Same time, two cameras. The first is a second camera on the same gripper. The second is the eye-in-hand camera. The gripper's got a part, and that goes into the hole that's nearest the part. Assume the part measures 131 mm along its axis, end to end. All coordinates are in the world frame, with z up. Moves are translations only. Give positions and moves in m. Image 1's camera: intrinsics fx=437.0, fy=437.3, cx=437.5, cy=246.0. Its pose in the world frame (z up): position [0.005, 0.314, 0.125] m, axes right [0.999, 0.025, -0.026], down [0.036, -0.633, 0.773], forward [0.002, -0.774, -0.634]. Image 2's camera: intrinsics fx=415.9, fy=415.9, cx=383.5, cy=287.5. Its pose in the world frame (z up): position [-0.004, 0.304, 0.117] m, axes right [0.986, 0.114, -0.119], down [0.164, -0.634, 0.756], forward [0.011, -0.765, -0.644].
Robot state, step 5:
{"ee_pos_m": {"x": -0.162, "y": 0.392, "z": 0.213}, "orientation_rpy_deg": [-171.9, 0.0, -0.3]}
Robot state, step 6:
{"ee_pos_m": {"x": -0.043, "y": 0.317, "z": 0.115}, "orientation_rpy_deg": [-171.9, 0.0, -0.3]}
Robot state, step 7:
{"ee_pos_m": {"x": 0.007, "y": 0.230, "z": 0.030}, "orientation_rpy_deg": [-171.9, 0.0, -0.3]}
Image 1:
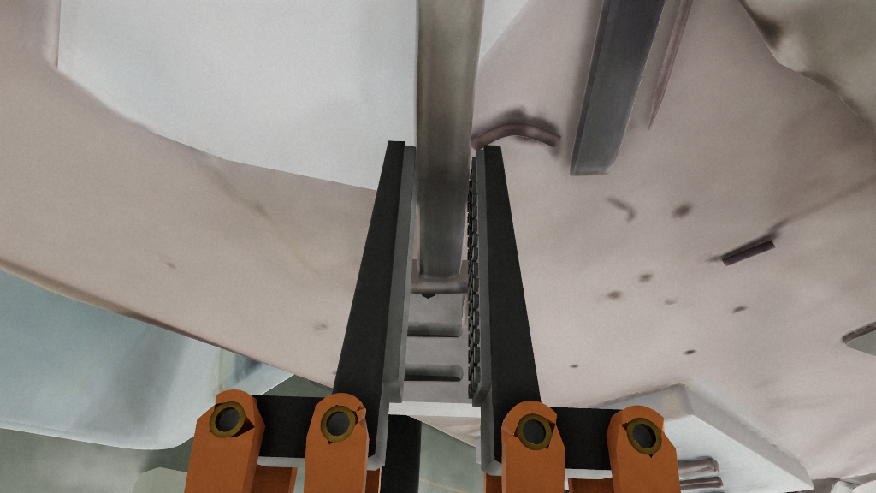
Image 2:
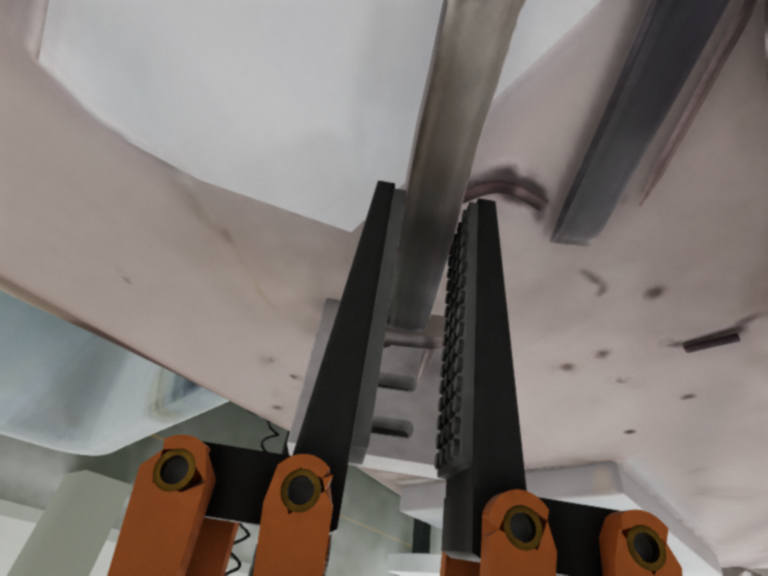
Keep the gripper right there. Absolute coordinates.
{"x": 0.007, "y": 0.230, "z": 0.030}
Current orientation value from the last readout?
[-171.9, 0.0, -0.3]
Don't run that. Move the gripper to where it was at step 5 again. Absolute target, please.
{"x": -0.162, "y": 0.392, "z": 0.213}
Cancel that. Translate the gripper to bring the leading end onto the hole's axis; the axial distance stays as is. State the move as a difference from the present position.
{"x": -0.003, "y": 0.000, "z": 0.000}
